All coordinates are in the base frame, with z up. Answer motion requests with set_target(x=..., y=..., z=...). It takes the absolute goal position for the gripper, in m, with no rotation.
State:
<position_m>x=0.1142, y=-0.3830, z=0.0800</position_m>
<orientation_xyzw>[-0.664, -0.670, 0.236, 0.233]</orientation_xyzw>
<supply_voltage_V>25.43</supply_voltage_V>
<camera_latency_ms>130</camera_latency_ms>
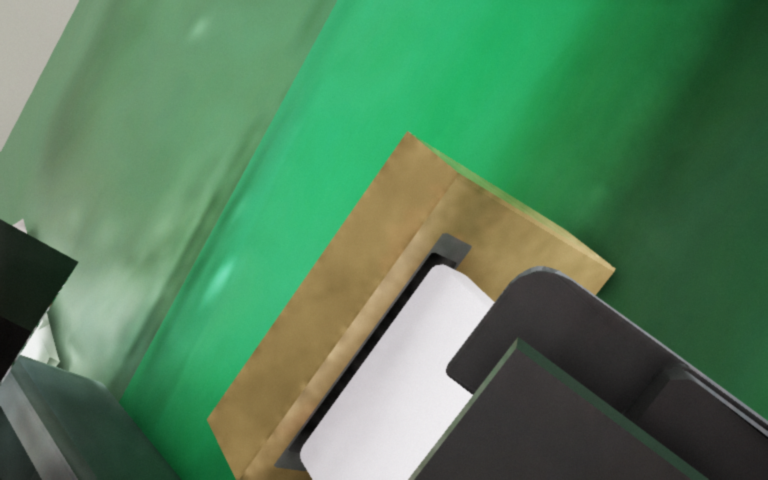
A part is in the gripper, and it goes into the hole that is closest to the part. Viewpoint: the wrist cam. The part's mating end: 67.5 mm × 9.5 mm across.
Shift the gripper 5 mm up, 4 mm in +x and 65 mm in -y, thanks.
set_target(x=0.1182, y=-0.4480, z=0.0850)
